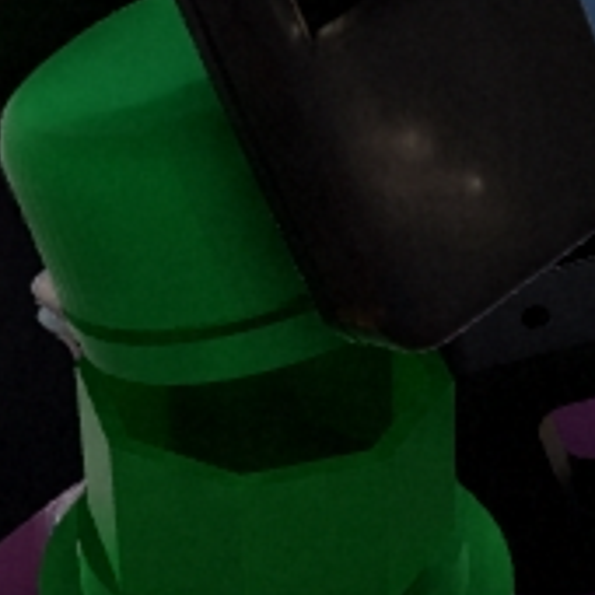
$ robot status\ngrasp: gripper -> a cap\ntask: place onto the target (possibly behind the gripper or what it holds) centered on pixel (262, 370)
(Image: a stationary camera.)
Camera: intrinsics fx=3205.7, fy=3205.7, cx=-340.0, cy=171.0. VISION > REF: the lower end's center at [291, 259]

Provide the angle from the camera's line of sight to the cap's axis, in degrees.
66°

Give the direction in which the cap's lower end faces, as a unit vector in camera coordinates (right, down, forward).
[0.41, 0.86, 0.31]

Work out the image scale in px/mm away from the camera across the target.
9.3

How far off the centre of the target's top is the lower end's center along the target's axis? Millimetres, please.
7.2 mm

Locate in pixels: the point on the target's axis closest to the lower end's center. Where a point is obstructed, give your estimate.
[257, 282]

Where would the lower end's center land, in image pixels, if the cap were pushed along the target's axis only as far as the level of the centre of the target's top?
[295, 348]

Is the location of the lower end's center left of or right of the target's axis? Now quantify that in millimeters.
right, 2.2 mm

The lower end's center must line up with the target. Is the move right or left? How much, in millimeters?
left, 2.2 mm

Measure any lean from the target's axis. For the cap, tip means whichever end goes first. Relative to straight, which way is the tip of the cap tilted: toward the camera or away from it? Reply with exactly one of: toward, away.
toward

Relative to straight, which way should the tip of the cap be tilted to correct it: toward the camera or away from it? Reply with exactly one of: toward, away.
away

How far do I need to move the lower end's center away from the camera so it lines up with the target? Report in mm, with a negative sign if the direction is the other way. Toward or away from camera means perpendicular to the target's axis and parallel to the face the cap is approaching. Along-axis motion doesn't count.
-2.3

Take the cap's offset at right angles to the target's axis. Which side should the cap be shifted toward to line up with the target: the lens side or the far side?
the lens side

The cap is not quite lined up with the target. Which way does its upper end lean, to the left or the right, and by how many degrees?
To the left, 18°

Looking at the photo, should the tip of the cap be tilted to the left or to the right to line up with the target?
To the left.

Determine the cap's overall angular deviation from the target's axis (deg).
21°
